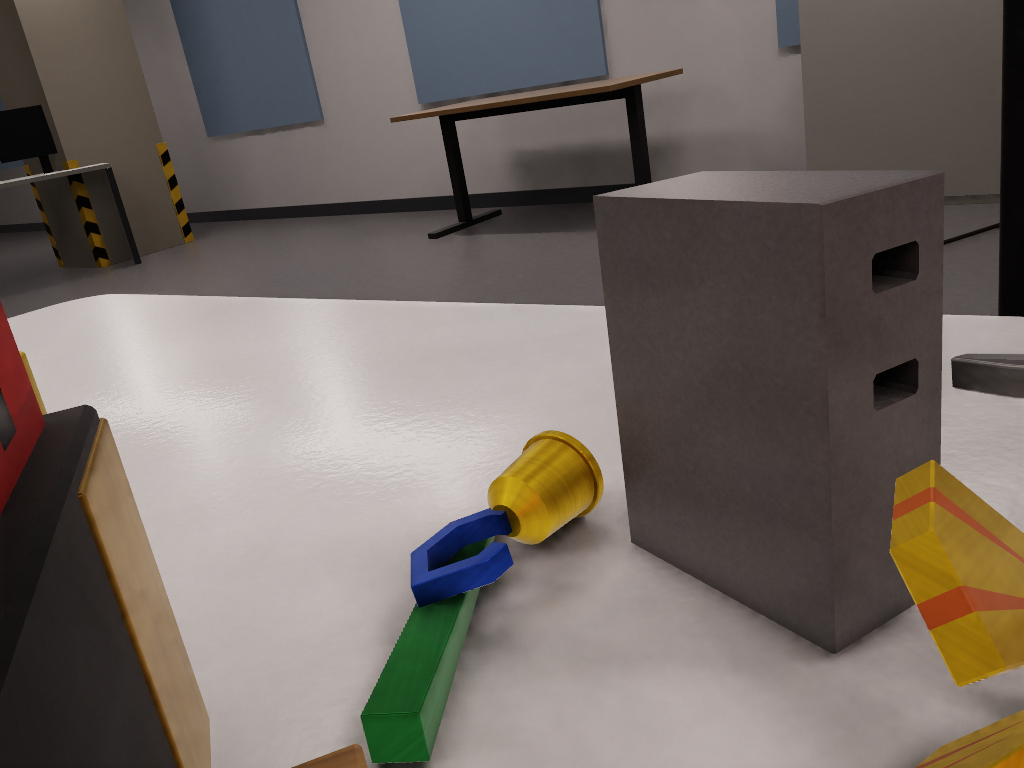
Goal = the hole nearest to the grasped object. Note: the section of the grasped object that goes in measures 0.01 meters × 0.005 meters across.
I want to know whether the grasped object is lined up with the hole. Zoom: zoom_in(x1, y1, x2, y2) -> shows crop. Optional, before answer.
zoom_in(804, 200, 1024, 420)
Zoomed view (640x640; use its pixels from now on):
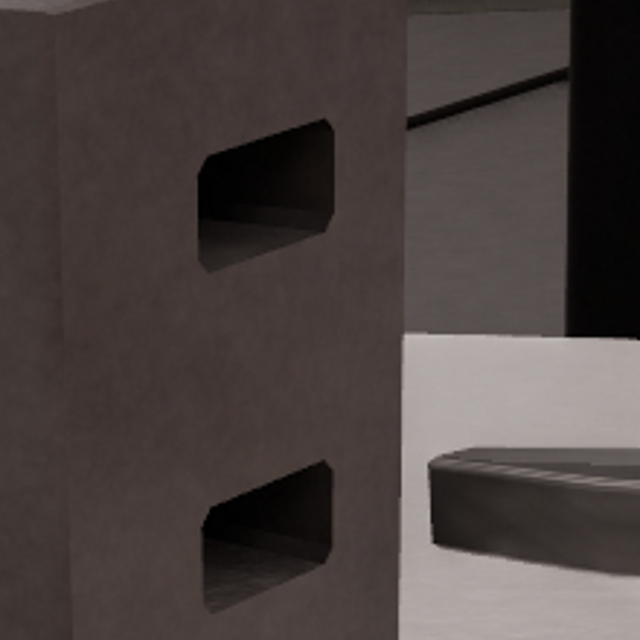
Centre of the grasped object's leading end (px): (446, 497)
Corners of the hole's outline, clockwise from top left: (201, 511), (333, 455), (332, 560), (202, 619)
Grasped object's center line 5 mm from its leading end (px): (533, 502)
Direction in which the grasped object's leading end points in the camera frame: [-0.44, -0.07, 0.89]
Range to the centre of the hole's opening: 15.4 cm
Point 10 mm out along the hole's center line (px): (438, 574)
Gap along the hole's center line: 8.2 mm
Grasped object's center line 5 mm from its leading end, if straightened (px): (537, 515)
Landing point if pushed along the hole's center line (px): (307, 469)
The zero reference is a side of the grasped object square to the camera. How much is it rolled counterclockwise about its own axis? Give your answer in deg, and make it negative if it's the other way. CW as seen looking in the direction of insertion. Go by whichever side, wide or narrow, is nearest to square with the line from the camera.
12
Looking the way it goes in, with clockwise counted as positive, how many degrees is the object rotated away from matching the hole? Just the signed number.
+6
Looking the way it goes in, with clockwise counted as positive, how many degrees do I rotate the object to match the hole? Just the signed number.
-6
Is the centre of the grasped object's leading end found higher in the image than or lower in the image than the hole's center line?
Higher
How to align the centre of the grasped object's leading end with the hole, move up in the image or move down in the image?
Down
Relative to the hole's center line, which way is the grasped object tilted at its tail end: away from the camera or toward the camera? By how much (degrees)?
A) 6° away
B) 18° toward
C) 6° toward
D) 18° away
C
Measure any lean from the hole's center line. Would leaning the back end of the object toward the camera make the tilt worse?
Yes
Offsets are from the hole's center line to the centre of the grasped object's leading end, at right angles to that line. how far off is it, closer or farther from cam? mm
farther, 1.9 mm
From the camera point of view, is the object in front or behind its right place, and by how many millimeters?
Behind, 1.9 mm
